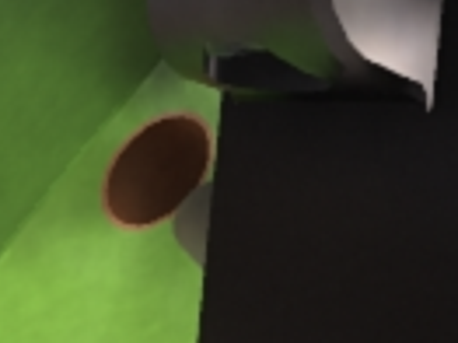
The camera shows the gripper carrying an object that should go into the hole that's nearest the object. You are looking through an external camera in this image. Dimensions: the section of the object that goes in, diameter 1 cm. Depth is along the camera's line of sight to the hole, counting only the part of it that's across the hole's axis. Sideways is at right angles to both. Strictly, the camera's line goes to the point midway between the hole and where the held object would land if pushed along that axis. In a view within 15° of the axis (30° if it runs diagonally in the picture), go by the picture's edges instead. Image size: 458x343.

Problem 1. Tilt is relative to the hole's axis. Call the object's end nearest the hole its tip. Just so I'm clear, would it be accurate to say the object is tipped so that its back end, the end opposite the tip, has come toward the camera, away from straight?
Yes
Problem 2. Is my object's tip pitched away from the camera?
Yes.
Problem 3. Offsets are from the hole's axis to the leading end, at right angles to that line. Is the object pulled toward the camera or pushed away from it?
pushed
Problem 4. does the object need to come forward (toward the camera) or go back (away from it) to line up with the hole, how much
forward, 2.7 mm
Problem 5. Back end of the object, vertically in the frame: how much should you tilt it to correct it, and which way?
5°, up
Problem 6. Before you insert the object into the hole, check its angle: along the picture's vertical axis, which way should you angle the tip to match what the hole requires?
Down
